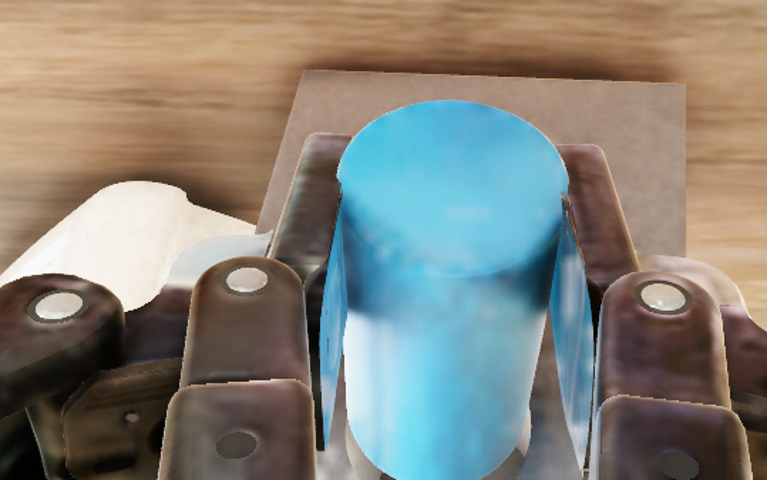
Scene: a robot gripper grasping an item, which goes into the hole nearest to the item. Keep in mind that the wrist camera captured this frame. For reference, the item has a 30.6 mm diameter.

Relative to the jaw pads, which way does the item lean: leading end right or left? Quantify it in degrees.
left, 1 degree

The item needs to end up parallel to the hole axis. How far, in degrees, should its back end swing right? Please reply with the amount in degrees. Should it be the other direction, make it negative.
-9

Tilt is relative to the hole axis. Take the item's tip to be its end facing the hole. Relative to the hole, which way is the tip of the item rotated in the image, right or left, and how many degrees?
Left, 9 degrees

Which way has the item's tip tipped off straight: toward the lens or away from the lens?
Toward the lens, by 3°.

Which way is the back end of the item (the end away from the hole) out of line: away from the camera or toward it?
Away from the camera

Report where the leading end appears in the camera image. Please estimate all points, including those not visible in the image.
[436, 405]

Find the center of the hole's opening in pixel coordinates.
[437, 424]

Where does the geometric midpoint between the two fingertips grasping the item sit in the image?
[450, 201]

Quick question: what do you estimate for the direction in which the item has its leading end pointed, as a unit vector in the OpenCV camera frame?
[-0.02, 0.69, 0.73]

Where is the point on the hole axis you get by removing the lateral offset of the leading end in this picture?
[435, 415]

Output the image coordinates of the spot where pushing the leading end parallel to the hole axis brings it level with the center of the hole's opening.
[438, 414]
